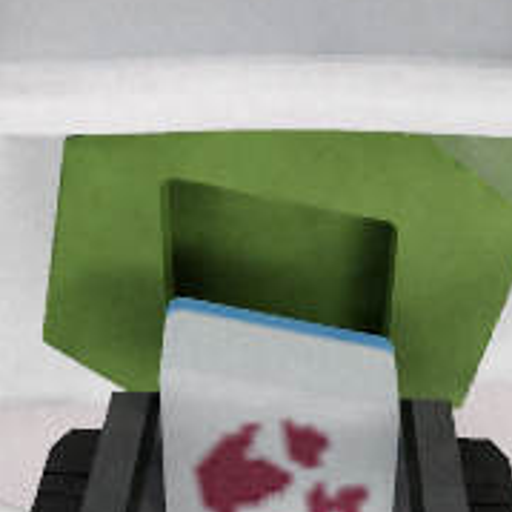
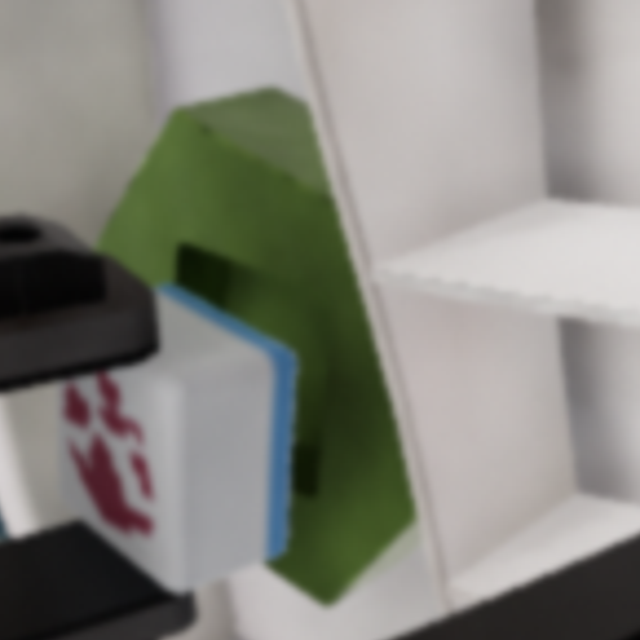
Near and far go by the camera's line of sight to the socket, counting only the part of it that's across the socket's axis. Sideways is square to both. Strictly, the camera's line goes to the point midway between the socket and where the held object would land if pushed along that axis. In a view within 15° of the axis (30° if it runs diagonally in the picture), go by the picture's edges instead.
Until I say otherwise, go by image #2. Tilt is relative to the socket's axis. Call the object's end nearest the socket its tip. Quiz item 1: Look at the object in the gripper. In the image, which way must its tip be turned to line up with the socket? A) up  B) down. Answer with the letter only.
A
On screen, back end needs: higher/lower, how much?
Lower, 6°
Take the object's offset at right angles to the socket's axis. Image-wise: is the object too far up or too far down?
Too far down
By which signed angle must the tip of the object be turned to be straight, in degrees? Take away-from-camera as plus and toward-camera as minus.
+7°
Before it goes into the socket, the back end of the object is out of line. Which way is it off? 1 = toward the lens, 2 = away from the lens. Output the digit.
2
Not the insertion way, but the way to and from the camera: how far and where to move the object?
8.8 mm farther from the camera
